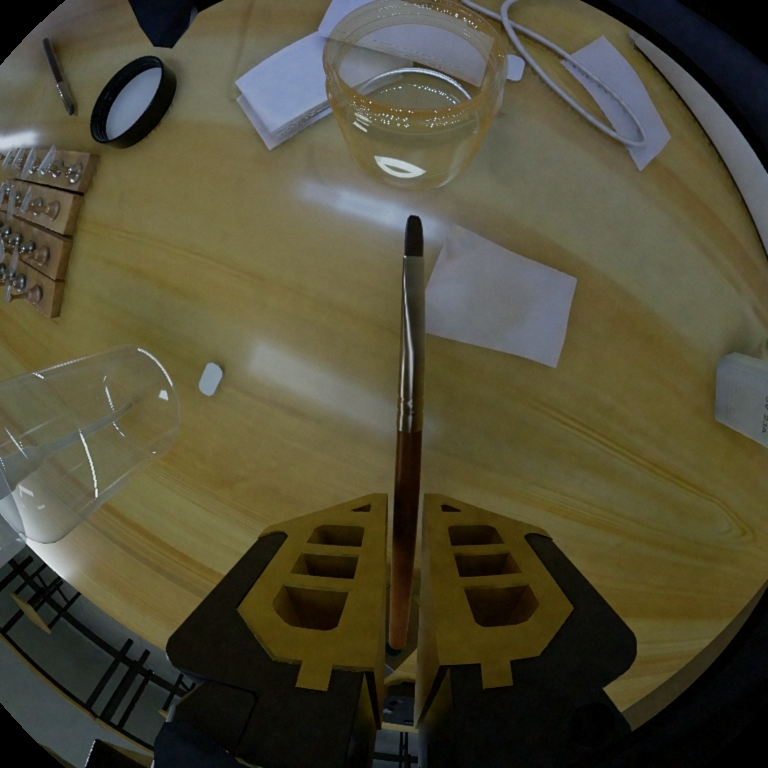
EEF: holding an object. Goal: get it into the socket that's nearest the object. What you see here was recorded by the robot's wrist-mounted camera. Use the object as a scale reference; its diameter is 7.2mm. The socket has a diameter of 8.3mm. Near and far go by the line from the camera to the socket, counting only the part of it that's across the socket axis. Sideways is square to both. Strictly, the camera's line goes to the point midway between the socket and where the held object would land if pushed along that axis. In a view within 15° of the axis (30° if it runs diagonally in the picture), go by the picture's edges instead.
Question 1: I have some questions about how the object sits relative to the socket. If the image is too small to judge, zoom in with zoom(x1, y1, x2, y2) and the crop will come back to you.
zoom(360, 590, 460, 690)
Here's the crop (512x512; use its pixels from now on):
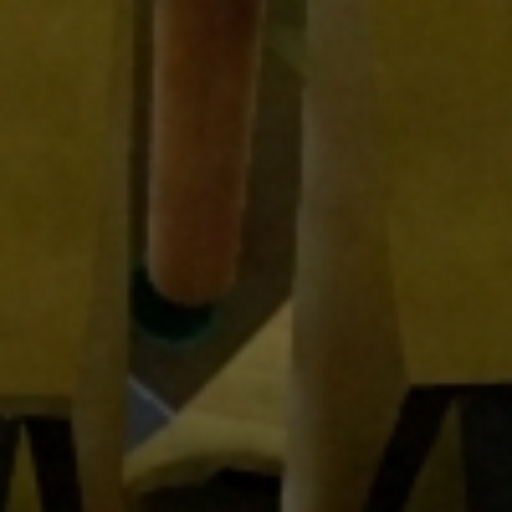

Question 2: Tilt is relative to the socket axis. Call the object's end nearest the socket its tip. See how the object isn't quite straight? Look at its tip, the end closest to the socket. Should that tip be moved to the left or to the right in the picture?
Left

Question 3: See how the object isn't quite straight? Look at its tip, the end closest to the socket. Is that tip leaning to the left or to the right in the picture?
Right

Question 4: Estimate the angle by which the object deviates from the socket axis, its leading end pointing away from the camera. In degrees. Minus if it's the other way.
19

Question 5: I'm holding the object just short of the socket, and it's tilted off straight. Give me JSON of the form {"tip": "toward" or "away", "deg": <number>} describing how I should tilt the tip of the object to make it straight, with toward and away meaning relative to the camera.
{"tip": "toward", "deg": 19}

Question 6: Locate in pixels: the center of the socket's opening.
(168, 300)

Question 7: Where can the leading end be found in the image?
(191, 278)

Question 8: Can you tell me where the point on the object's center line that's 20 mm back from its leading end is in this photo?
(199, 169)

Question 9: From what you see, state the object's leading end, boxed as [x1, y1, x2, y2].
[150, 245, 232, 311]

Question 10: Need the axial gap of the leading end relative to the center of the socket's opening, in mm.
4.7

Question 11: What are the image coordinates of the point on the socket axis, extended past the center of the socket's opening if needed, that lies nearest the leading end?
(193, 277)

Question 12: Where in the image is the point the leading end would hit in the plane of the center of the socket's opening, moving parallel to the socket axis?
(166, 301)
